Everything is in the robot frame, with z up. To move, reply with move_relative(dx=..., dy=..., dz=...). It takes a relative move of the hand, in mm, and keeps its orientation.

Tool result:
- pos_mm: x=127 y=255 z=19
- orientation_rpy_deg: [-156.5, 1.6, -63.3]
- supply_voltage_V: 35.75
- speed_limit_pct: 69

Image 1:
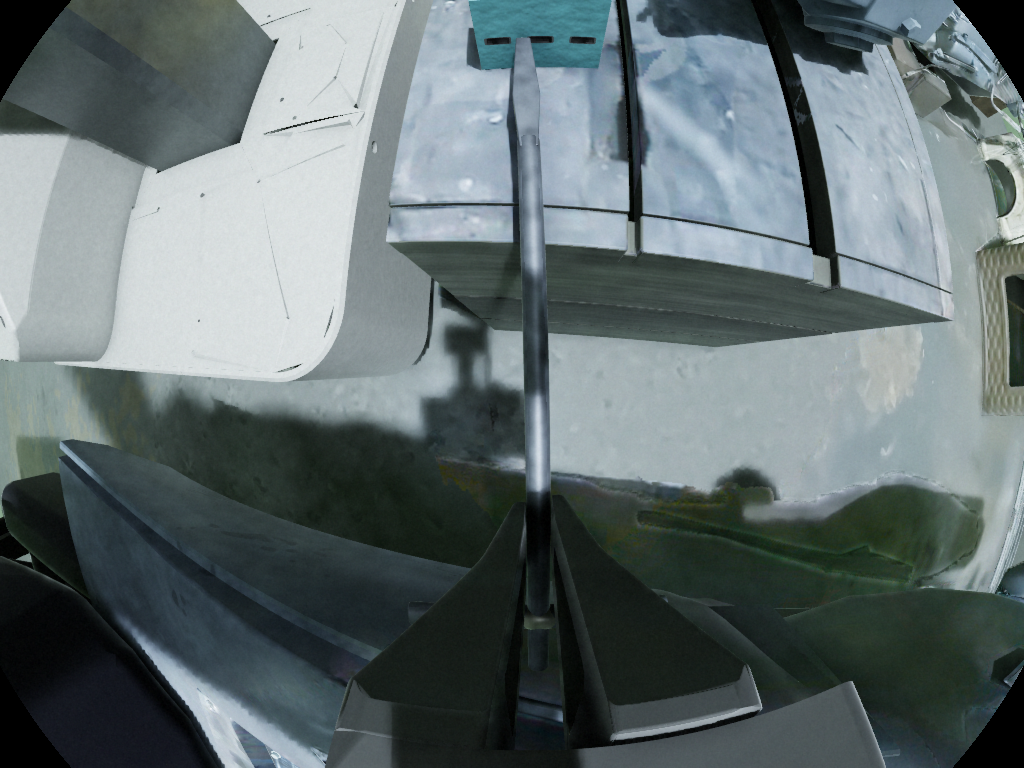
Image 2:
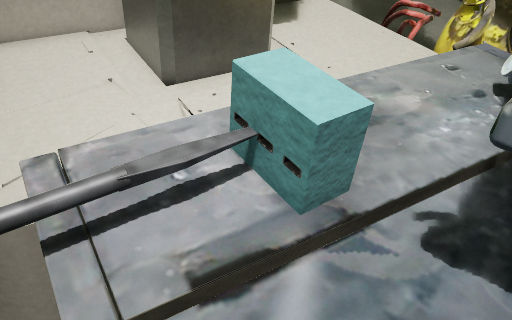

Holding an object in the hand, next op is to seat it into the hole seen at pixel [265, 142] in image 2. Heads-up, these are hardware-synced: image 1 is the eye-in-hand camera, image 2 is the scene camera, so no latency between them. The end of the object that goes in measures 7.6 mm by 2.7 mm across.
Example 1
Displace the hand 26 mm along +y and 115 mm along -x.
move_relative(dx=-115, dy=26, dz=0)
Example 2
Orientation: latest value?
[-156.5, 1.6, -63.3]
